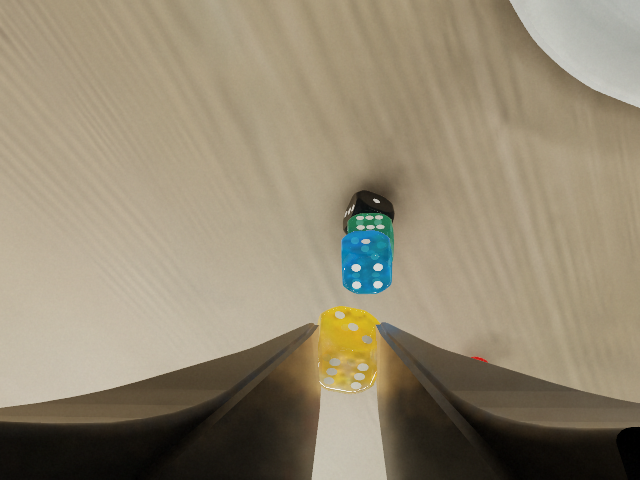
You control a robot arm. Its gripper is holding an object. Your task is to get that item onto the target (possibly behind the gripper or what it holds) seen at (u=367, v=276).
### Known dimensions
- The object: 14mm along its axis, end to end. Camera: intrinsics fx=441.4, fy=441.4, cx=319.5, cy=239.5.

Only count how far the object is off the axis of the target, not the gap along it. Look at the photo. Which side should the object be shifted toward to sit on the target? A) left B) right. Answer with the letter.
B
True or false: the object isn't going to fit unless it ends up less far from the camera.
False
